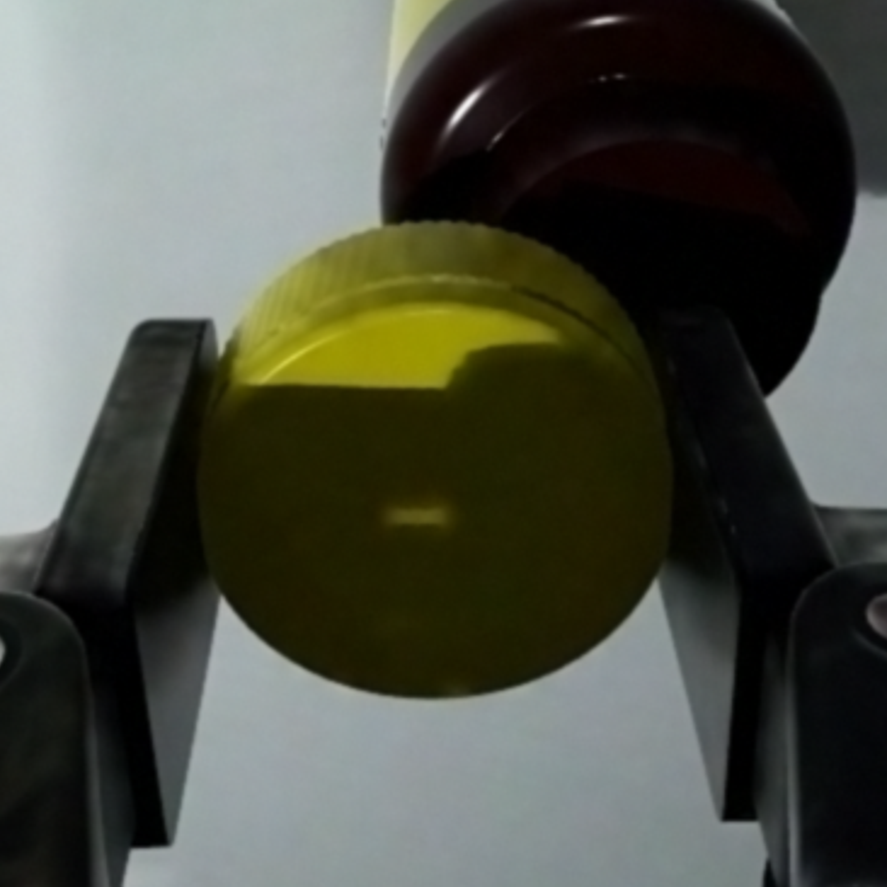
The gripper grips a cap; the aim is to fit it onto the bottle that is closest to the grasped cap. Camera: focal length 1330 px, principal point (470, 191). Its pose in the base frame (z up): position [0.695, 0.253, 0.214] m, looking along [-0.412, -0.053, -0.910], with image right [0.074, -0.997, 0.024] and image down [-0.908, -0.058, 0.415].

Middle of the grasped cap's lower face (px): (435, 420)
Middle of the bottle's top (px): (647, 301)
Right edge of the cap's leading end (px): (655, 389)
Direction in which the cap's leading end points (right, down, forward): [-0.04, -0.40, 0.92]
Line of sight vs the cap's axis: 33°
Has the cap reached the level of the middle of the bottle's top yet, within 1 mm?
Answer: No
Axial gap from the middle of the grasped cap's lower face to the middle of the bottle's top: 5.5 mm
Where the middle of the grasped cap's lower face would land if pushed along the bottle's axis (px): (435, 386)
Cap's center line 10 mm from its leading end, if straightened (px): (435, 488)
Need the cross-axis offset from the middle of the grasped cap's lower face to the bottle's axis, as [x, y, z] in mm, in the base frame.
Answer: [10.3, -18.8, 0.0]
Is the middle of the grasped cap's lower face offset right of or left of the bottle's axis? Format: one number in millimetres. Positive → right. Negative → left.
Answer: -20.5
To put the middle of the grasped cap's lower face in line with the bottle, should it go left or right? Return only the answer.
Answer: Right
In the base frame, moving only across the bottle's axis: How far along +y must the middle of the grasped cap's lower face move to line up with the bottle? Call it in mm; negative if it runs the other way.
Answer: -18.8
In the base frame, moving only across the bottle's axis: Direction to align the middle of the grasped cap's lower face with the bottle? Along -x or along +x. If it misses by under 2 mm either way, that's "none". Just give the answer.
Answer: +x
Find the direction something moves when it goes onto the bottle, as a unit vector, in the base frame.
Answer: [0.00, 0.00, -1.00]
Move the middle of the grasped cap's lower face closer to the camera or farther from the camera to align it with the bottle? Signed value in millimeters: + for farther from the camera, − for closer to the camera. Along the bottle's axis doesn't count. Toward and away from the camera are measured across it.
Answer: -6.1
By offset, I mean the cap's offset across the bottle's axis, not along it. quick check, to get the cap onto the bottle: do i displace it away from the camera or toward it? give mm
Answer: toward the camera, 6.1 mm
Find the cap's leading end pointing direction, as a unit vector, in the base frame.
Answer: [-0.02, 0.01, -1.00]
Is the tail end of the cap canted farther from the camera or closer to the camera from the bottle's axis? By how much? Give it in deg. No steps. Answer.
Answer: 1° closer
